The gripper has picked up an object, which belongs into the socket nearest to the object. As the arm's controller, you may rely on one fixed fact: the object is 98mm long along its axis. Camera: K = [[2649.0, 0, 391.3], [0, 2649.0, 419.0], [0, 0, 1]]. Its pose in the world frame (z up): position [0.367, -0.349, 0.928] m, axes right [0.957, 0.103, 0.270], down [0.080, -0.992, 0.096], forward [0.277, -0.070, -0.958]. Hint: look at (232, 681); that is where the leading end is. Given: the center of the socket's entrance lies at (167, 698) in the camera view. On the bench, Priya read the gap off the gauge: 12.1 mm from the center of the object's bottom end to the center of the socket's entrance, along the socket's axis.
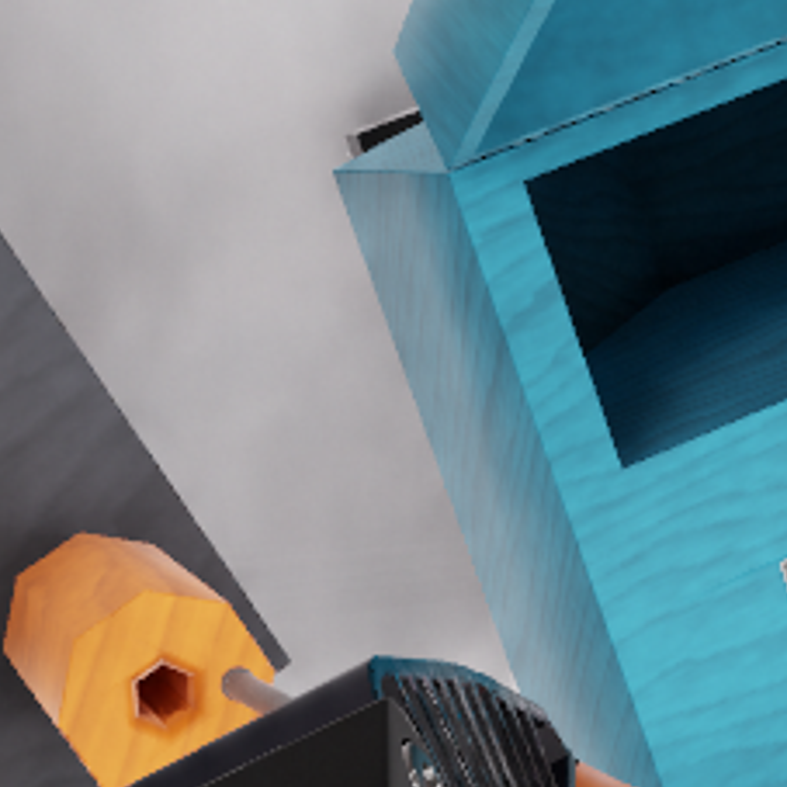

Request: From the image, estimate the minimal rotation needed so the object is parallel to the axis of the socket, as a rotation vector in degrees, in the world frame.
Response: [1, -5, 0]
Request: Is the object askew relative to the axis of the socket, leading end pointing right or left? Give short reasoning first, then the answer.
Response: Leading end at (232, 681)
10 mm back along its center line: (263, 698)
If it were straight, that would be at (254, 700)
The difference has a component of 9.6 px right
At about 10.01 px/mm, that's 9.6 / 10.01 = 1.0 mm
Its back end leans asin(1.0 / 10) = 6° that way, so its leading end points left
So: Left
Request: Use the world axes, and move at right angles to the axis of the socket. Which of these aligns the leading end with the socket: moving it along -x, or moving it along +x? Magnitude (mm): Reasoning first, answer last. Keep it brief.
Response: Move right ≈ -4.4 mm, along [0.99, 0.11, 0.00]
Move down in the image ≈ 3.9 mm, along [0.11, -0.99, 0.00]
x: -4.4 × 0.99 + 3.9 × 0.11 = -3.9 mm
So: 3.9 mm -x
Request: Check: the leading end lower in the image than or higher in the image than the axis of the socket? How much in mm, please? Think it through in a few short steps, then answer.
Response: Leading end at (232, 681), socket at (167, 698)
Gap along the axis ≈ 12.1 mm
Pushed straight in, it lands at (208, 659)
Its miss has a component of 36.9 px up in the image
Scale that way ≈ 9.34 px/mm
Offset = 36.9 / 9.34 = 4.0 mm
So: 4.0 mm higher
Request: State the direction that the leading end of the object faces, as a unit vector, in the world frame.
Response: [-0.09, -0.02, -1.00]
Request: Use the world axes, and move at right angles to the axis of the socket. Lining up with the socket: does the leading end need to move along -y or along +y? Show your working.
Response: Move right ≈ -4.4 mm, along [0.99, 0.11, 0.00]
Move down in the image ≈ 3.9 mm, along [0.11, -0.99, 0.00]
y: -4.4 × 0.11 + 3.9 × -0.99 = -4.3 mm
So: -y
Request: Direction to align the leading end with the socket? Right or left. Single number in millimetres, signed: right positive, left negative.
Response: -4.4
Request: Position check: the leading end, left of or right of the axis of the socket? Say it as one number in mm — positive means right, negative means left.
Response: +4.4
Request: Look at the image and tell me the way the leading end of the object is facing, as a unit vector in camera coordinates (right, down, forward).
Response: [-0.36, -0.08, 0.93]
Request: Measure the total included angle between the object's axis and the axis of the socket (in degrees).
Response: 6
